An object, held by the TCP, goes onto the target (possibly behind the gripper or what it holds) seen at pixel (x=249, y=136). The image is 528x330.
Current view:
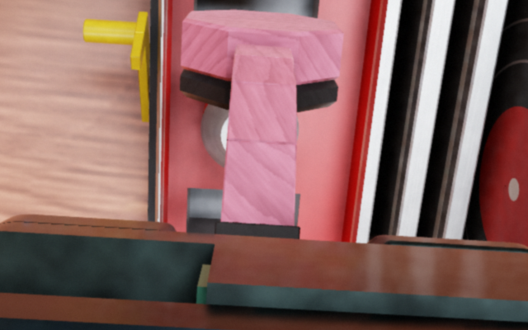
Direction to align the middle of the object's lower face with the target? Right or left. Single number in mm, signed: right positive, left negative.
0
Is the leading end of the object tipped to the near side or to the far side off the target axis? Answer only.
Far side
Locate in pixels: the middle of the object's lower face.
(251,175)
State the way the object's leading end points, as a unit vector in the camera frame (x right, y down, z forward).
[-0.02, -0.29, 0.96]
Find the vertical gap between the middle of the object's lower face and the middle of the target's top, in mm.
37
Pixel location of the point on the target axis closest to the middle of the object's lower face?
(250,175)
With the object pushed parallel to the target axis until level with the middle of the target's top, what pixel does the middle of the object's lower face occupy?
(250,135)
